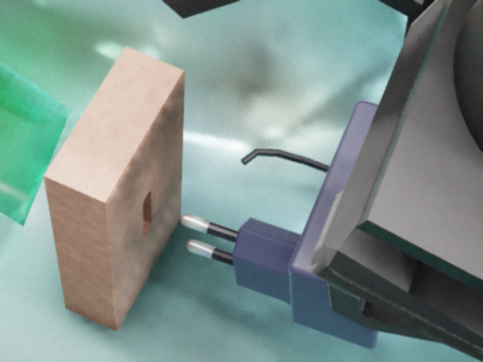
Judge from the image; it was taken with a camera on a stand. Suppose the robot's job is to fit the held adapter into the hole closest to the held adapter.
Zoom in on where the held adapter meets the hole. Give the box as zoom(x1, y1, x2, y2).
zoom(70, 92, 340, 362)
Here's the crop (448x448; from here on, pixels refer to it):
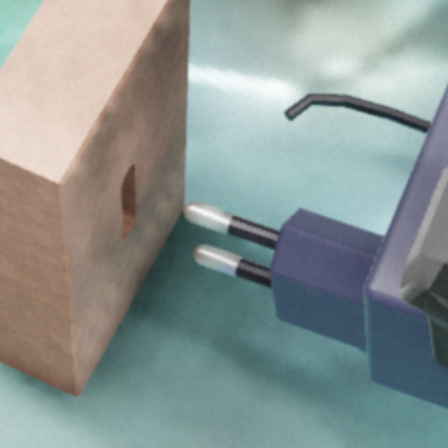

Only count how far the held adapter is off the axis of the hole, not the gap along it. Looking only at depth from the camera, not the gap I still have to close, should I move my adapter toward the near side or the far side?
Toward the near side.

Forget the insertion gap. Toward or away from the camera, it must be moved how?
Toward the camera

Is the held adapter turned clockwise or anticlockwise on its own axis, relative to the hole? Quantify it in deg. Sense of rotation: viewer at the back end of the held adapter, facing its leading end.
anticlockwise, 5°

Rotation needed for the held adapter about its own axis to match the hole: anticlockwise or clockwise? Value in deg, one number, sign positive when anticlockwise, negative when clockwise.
-5

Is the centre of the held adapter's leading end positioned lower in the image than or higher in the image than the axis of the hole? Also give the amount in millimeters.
lower, 0.2 mm

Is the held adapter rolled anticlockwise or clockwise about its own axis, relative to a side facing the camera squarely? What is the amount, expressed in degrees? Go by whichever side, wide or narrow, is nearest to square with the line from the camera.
clockwise, 21°

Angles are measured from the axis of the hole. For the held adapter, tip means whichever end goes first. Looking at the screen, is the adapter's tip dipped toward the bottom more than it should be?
Yes

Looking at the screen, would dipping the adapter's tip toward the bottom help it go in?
No

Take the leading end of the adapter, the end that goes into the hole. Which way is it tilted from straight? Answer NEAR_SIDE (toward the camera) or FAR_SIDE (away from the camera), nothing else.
FAR_SIDE

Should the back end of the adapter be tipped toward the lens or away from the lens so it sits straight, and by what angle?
Away from the lens, 3°
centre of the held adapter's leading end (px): (189, 230)
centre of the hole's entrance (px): (128, 202)
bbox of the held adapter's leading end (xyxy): [181, 199, 197, 260]
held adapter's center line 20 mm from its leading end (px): (291, 265)
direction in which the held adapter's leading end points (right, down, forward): [-0.93, -0.31, 0.21]
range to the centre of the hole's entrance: 37.6 cm
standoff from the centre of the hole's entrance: 11.5 mm
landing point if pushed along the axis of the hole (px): (133, 205)
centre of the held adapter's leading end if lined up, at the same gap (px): (185, 227)
